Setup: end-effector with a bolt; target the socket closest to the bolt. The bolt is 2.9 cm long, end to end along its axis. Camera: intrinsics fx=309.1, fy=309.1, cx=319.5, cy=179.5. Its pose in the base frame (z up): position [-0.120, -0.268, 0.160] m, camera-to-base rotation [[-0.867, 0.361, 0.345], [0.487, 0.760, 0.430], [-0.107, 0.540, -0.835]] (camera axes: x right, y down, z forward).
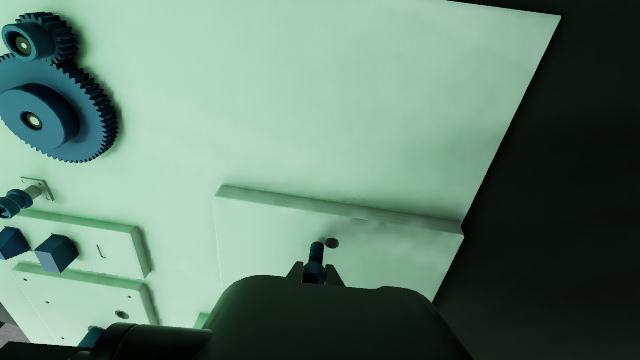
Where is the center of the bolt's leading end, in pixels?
(317, 245)
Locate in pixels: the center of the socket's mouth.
(331, 243)
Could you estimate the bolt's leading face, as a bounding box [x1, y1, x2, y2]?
[310, 240, 324, 251]
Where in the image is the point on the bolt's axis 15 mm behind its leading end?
(314, 263)
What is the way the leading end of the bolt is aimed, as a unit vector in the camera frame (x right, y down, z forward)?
[0.09, -0.48, 0.87]
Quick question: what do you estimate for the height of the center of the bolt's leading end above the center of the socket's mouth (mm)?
4.0
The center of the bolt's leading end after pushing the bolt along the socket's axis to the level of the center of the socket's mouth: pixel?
(318, 241)
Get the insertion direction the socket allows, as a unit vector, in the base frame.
[0.00, 0.00, -1.00]
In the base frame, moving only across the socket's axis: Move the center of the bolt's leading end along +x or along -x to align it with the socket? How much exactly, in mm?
7.1 mm -x
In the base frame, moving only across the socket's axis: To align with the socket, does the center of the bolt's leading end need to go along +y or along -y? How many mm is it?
5.0 mm +y
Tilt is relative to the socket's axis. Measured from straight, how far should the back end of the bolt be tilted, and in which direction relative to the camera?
4°, away from the camera
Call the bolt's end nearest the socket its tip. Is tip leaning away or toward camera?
away
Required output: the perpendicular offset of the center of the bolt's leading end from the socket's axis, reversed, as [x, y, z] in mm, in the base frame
[-7.1, 5.0, 0.0]
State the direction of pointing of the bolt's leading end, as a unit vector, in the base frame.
[0.05, 0.05, -1.00]
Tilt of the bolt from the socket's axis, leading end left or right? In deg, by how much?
1 deg left
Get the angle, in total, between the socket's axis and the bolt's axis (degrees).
4
